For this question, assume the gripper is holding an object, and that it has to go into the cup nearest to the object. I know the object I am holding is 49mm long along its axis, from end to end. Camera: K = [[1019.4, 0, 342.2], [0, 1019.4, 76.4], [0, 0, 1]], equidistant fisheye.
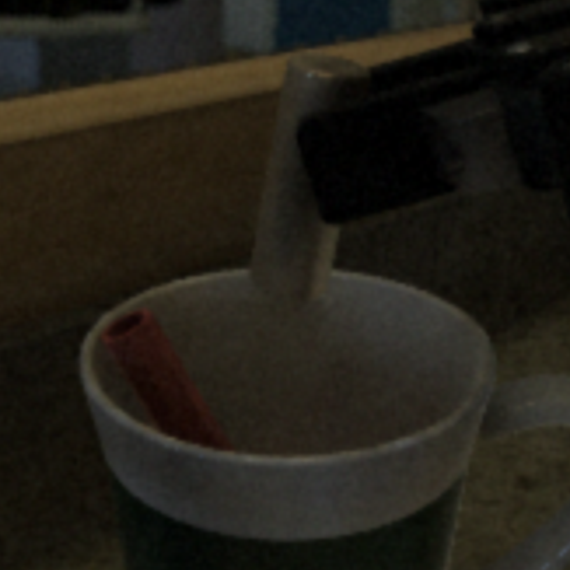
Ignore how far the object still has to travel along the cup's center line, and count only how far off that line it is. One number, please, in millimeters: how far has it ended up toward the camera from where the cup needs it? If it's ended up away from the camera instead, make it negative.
+4.0 mm
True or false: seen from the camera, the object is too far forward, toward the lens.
True
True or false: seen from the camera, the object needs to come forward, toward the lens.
False
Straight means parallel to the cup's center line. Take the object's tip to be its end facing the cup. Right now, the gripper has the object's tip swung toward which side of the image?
Left
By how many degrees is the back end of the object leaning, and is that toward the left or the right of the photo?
9°, toward the right.
